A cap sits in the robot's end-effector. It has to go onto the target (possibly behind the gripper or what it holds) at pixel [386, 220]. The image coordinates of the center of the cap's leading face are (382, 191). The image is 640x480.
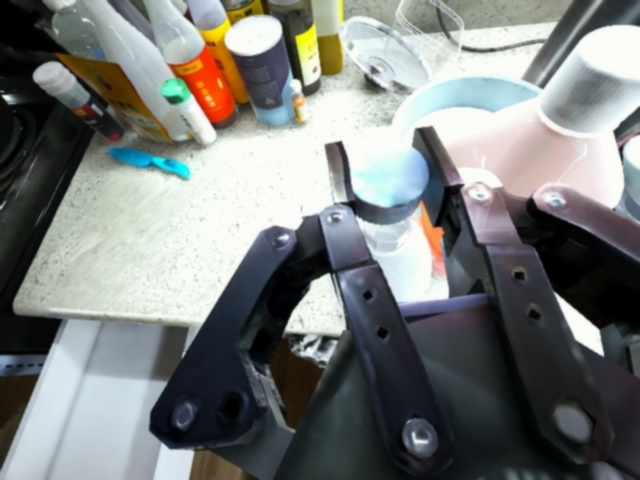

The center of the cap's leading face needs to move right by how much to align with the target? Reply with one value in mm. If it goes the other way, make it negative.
4.5
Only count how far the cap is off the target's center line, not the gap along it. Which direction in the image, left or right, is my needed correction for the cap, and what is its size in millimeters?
Right, 4.5 mm
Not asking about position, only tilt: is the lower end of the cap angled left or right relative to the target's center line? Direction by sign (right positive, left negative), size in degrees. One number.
0
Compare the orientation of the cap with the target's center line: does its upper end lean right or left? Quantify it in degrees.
0°
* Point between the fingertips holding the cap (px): (375, 154)
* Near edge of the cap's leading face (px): (375, 225)
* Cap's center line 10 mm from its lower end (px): (384, 177)
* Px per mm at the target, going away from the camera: 1.7
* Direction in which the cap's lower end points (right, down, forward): [0.11, 0.39, 0.91]
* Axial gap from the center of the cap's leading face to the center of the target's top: 28.4 mm
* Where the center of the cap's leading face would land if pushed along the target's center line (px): (377, 221)
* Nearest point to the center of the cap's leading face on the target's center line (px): (393, 191)
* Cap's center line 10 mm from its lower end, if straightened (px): (384, 178)
